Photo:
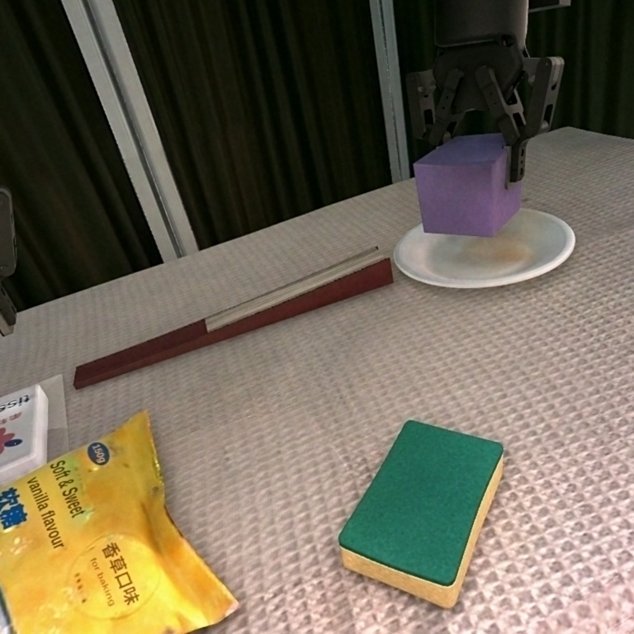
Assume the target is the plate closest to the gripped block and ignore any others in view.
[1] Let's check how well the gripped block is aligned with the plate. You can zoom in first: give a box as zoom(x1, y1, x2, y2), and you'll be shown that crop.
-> zoom(260, 120, 590, 450)
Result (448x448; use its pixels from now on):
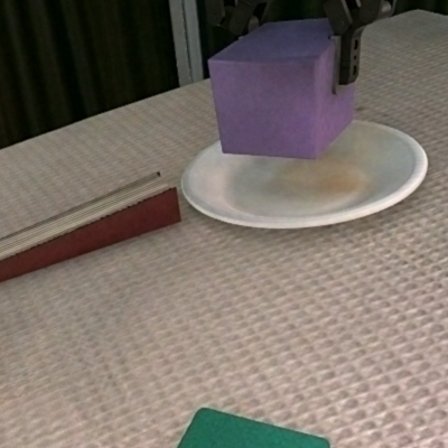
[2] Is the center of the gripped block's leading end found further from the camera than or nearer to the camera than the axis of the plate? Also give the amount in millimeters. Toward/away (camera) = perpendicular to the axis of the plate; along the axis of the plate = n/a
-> nearer, 9.6 mm
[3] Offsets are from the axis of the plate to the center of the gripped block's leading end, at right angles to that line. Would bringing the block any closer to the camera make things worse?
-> Yes
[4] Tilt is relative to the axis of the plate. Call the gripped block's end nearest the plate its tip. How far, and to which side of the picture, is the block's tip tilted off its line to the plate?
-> 2° to the right
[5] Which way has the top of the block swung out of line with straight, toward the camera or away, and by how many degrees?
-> Toward the camera, 2°
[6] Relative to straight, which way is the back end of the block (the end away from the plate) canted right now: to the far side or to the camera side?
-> Camera side
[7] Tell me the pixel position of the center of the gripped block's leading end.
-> (288, 136)
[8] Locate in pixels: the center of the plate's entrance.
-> (294, 166)
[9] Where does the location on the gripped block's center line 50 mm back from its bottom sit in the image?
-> (282, 70)
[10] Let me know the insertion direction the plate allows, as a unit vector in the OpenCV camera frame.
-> [0.20, 0.82, 0.53]
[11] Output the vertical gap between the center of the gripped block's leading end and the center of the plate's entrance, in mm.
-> 28.7 mm
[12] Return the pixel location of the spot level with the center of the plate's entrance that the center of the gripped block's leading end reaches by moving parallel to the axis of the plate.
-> (290, 172)
